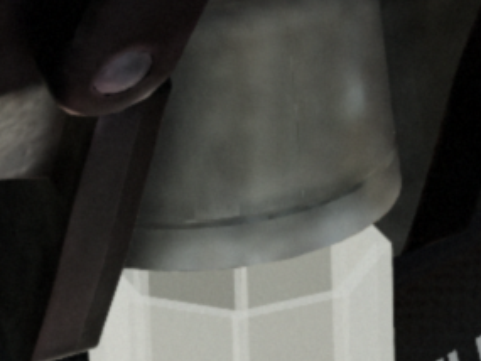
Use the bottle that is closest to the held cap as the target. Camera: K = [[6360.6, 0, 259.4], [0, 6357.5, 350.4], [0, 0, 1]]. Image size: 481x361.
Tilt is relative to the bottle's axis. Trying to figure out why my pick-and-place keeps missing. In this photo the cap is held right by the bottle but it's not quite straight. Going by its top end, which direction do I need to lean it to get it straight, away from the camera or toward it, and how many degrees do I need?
Toward the camera, 3.3°

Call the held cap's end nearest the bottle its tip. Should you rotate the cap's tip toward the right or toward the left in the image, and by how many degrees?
Toward the left, 2.9°

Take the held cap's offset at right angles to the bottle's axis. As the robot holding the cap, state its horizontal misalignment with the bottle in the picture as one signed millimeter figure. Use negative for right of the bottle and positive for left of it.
+2 mm

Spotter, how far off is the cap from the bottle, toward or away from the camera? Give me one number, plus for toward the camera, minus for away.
-1 mm

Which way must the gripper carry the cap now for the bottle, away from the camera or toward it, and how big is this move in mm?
Toward the camera, 1 mm.
